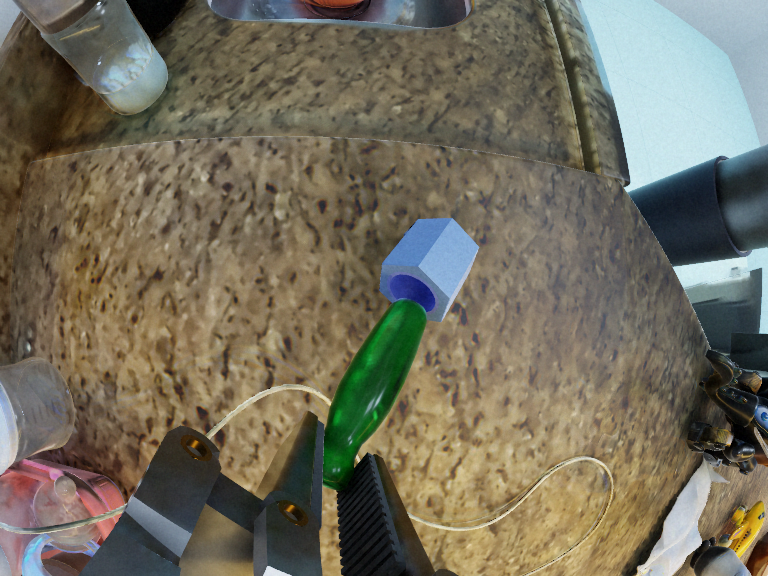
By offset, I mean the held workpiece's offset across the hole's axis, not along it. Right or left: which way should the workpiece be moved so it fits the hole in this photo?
left
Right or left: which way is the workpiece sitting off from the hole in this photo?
right
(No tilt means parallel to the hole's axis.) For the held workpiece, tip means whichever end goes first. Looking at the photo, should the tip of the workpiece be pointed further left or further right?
It should be pointed further right.
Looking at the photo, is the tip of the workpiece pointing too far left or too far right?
It's pointing too far left.
